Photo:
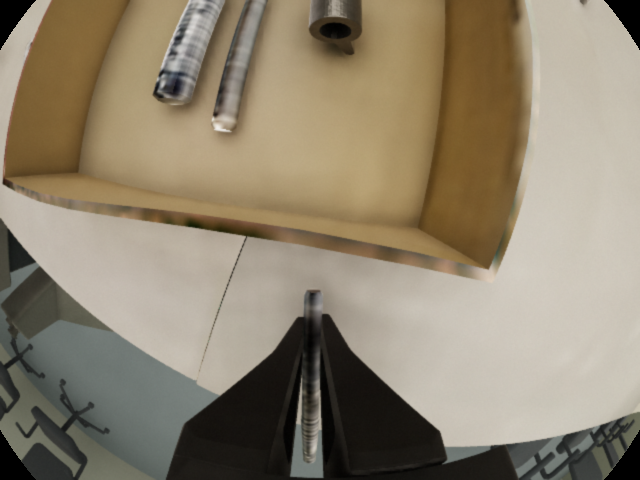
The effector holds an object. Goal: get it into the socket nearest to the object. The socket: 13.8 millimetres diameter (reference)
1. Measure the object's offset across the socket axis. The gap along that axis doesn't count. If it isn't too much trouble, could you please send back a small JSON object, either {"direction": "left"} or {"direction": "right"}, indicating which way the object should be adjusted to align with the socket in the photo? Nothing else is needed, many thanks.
{"direction": "right"}
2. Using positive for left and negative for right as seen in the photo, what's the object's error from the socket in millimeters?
+4.9 mm
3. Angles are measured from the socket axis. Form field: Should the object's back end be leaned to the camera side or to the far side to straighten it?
The back end should be leaned 4° to the far side.
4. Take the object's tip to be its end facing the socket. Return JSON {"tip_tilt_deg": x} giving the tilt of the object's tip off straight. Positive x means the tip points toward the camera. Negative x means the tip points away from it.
{"tip_tilt_deg": -4}
